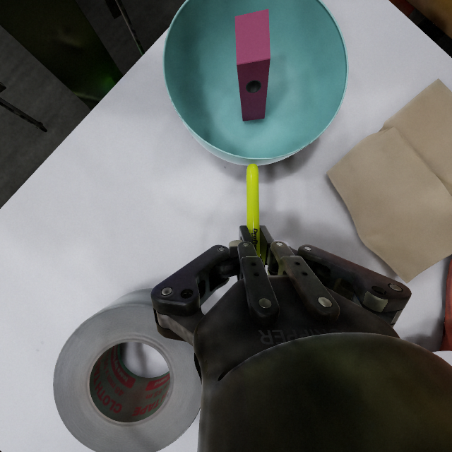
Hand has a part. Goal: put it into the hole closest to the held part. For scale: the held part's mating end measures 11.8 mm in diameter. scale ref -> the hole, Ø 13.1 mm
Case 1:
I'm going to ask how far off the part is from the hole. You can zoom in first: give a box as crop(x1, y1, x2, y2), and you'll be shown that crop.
crop(160, 50, 330, 220)
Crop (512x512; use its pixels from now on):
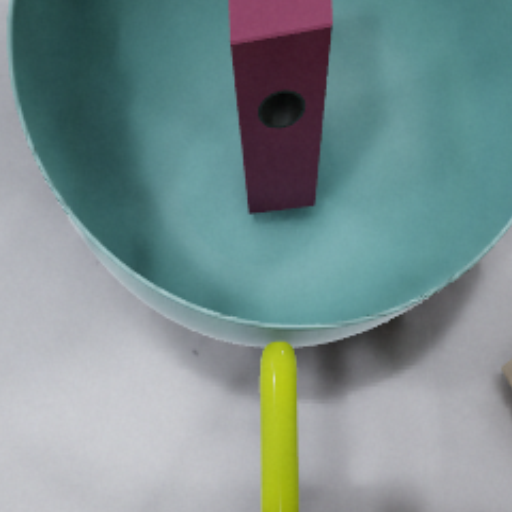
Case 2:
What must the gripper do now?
Swing the part's rear end 2 degrees farther from the camera, pivoting on its leading end. Shift the part 4 mm right. Then push it straight in.
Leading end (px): (278, 345)
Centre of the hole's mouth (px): (281, 110)
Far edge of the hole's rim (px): (281, 125)
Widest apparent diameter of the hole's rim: 43 px
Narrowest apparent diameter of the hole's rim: 32 px
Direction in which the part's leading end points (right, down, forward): [-0.01, -1.00, 0.05]
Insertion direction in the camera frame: [-0.03, -1.00, 0.01]
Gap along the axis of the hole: 76 mm
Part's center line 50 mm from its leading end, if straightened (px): (283, 501)
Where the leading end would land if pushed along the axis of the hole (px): (269, 111)
